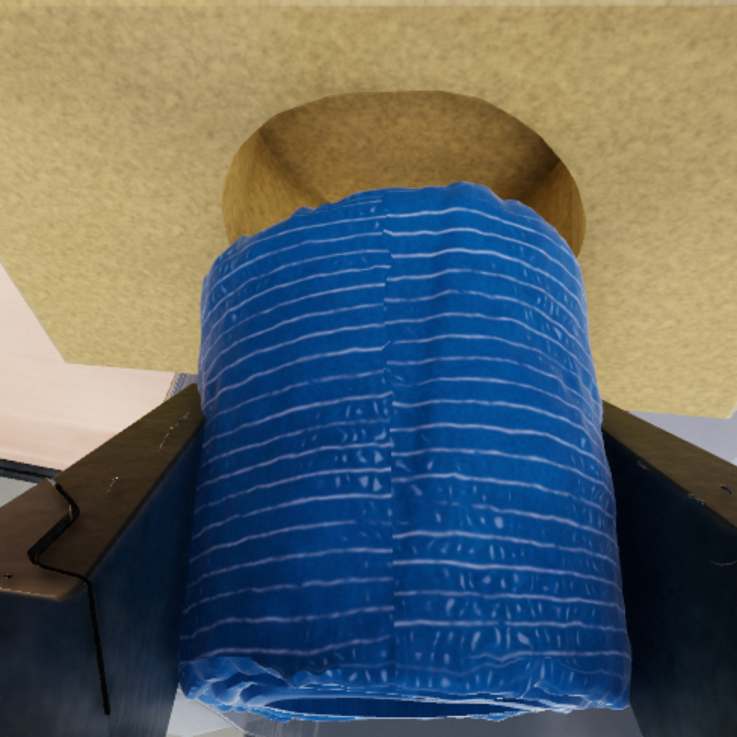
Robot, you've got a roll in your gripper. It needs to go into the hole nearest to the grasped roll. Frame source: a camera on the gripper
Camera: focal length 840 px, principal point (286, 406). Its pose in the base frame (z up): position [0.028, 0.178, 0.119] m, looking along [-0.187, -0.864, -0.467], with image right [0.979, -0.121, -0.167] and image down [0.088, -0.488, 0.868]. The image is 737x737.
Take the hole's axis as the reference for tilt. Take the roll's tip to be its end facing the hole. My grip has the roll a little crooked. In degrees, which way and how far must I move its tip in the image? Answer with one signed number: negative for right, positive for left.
-8°
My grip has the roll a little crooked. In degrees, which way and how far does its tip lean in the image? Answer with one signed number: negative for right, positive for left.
8°
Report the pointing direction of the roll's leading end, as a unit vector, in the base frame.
[-0.13, 0.11, -0.99]
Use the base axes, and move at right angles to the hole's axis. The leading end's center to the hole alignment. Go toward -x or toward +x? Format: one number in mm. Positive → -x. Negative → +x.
0.0
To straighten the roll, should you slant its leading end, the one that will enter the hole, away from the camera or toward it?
away
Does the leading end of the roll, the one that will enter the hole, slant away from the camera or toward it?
toward
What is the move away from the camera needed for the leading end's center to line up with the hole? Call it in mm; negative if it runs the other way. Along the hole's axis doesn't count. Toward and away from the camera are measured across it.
+1.9
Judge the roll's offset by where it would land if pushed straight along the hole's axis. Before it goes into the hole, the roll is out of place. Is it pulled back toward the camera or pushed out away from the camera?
Pulled back
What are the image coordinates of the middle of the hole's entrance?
(394, 231)
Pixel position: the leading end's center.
(385, 282)
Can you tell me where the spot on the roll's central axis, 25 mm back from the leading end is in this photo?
(389, 457)
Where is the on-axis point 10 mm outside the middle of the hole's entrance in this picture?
(386, 288)
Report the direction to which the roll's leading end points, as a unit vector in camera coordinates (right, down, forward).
[0.03, -0.92, 0.39]
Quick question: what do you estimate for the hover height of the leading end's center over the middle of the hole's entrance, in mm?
10.5
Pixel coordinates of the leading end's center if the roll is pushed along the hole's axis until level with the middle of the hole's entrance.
(394, 222)
